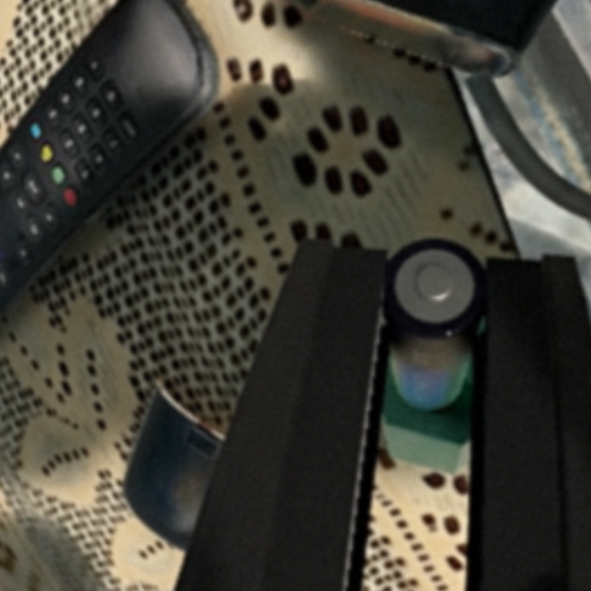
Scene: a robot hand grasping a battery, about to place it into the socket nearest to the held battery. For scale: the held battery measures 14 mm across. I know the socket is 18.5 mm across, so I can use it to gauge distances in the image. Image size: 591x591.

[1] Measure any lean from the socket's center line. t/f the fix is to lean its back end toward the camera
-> false
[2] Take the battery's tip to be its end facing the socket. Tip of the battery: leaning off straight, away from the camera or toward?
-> Away
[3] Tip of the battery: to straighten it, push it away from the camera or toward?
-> Toward
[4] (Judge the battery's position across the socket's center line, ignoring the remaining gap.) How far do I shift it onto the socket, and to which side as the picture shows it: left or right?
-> 3 mm to the right
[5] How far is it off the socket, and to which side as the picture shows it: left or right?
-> 3 mm to the left
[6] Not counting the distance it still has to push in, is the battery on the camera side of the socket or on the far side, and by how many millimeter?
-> On the camera side, 2 mm.
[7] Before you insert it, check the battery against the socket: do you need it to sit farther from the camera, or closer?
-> Farther
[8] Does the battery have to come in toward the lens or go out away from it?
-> out
